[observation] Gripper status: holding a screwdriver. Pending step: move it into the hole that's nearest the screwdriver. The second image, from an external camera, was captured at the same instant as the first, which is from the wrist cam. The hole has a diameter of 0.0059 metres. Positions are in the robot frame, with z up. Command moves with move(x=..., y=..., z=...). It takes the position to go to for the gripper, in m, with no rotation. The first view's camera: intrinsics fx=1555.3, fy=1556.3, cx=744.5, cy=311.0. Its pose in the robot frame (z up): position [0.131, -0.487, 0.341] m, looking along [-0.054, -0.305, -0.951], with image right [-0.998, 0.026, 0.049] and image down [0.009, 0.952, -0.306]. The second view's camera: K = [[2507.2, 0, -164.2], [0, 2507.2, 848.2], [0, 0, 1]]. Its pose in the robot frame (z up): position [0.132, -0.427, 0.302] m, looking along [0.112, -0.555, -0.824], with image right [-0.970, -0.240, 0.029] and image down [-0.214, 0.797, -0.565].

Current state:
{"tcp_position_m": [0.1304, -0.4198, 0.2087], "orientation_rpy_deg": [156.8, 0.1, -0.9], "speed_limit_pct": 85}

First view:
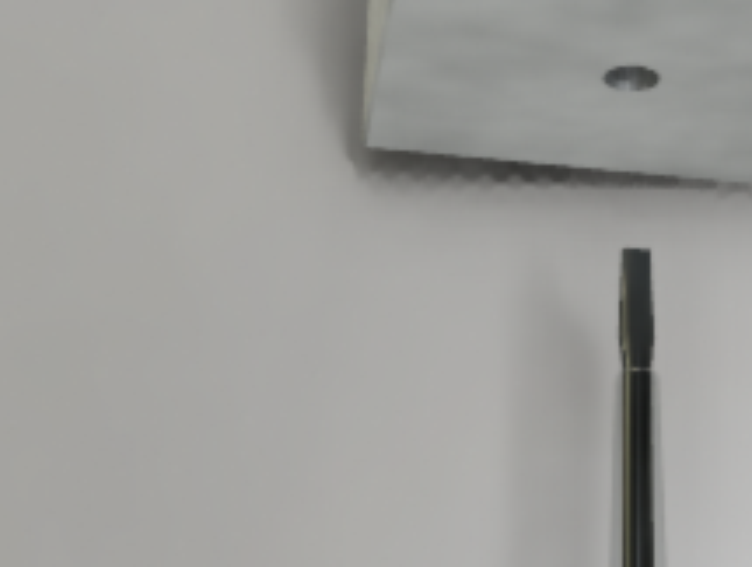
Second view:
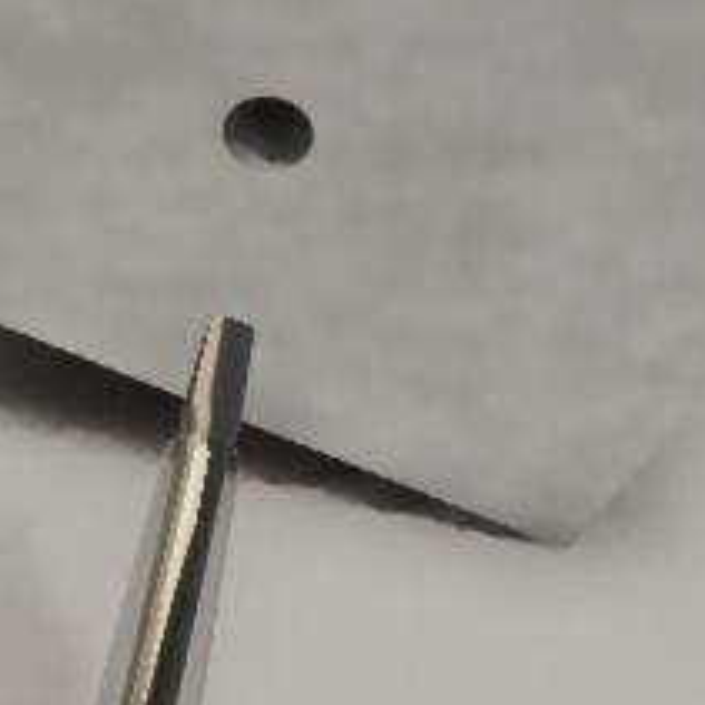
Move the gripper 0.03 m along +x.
move(x=0.1604, y=-0.4198, z=0.2087)
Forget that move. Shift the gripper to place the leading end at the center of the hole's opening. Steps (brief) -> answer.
Now at [0.1304, -0.4198, 0.2087]
Move by [0.0004, -0.0193, -0.0015]
x: 0.1304 + 0.0004 = 0.1308
y: -0.4198 - 0.0193 = -0.4391
z: 0.2087 - 0.0015 = 0.2072
=> move(x=0.1308, y=-0.4391, z=0.2072)
